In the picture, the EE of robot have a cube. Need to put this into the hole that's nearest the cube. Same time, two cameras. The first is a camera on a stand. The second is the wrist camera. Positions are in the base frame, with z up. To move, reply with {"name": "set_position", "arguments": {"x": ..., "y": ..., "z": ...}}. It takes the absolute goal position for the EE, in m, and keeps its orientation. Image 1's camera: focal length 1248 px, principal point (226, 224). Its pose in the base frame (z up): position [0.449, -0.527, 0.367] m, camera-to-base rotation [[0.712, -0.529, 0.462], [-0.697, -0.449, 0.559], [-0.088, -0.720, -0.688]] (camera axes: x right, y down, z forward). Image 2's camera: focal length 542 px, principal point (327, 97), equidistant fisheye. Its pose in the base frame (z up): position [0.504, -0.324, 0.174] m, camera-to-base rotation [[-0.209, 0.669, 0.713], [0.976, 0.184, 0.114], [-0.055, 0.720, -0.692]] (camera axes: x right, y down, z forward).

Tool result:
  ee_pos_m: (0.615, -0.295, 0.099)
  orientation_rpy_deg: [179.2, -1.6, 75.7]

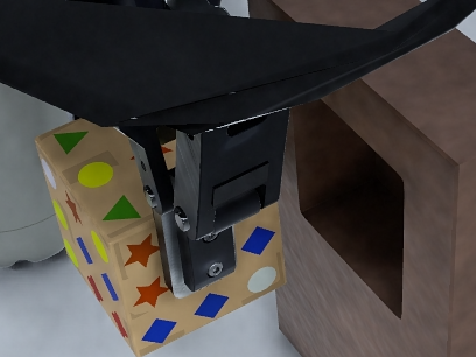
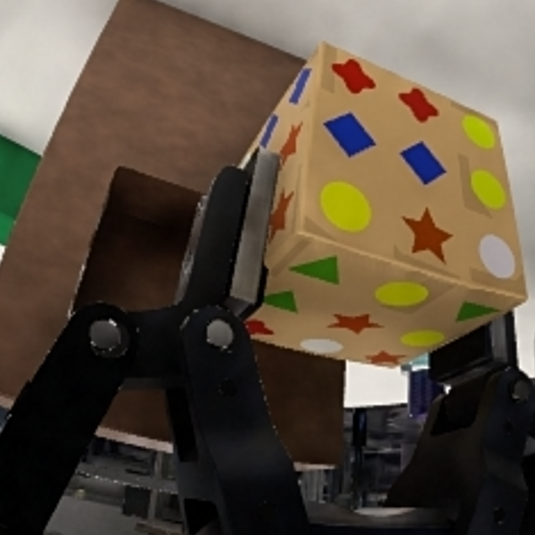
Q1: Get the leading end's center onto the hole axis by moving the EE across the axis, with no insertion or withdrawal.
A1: {"name": "set_position", "arguments": {"x": 0.607, "y": -0.325, "z": 0.104}}

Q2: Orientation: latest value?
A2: [179.2, -1.6, 75.7]
